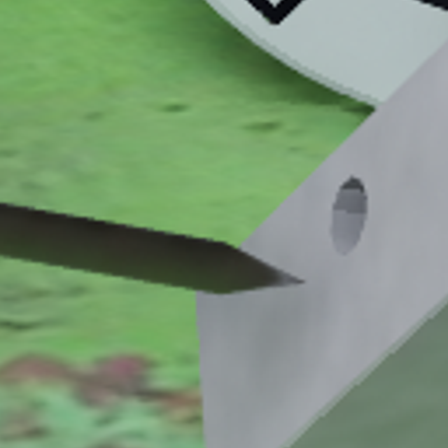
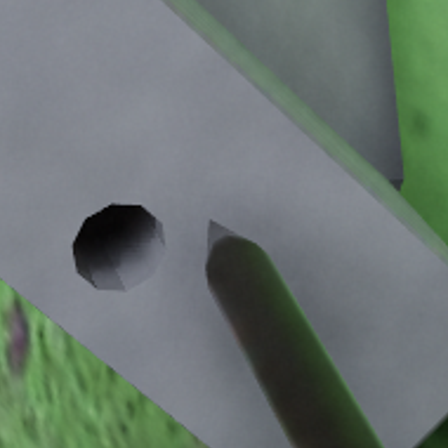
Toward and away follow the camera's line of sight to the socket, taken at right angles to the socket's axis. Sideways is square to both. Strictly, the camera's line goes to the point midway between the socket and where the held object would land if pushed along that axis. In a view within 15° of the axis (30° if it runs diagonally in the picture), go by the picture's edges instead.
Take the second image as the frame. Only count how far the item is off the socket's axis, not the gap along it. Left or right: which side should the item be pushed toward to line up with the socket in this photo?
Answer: left

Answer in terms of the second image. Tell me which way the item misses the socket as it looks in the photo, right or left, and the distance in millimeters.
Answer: Right, 8.4 millimeters

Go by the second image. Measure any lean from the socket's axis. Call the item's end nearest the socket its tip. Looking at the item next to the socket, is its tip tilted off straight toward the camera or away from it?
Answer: Its tip is tilted off toward the camera.
